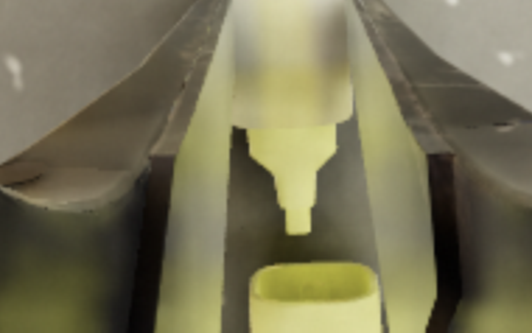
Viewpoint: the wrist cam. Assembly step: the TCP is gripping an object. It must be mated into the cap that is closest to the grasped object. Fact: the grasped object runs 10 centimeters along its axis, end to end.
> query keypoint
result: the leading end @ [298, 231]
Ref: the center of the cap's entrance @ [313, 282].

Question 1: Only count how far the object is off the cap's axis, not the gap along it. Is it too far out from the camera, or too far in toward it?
Too far out from the camera, 2.2 mm.
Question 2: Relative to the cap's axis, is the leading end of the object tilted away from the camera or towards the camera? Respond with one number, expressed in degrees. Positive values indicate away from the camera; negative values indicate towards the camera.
9
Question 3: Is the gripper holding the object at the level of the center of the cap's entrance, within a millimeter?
No
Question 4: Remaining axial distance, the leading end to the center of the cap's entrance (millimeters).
7.9 mm
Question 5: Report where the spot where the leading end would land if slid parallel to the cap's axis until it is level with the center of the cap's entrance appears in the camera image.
[301, 277]
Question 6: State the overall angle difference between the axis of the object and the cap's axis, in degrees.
9°
